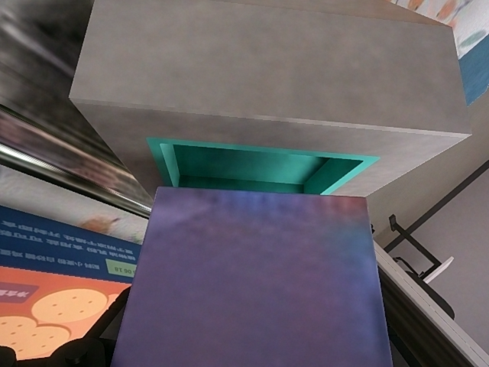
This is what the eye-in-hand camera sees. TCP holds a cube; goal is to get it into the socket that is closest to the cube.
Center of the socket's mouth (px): (249, 183)
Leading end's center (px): (253, 231)
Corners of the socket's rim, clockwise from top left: (149, 142), (364, 160), (308, 207), (177, 197)
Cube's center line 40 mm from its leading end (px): (247, 336)
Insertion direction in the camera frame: [0.06, -0.95, 0.31]
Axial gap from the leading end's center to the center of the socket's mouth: 21 mm
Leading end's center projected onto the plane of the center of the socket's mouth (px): (255, 183)
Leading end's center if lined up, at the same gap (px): (246, 231)
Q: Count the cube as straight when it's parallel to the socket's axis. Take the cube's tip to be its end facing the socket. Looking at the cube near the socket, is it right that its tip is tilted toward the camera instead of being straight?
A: No
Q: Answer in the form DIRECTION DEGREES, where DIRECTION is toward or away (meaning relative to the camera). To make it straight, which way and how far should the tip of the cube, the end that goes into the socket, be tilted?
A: toward 14
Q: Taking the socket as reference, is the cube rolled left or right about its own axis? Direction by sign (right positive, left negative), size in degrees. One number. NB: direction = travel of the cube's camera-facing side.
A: -5
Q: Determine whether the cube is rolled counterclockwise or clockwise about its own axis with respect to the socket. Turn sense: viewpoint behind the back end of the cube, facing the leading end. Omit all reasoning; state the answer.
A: Counterclockwise
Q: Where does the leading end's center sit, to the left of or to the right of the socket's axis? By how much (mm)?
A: Right, 3 mm
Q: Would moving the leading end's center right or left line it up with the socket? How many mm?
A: Left, 3 mm
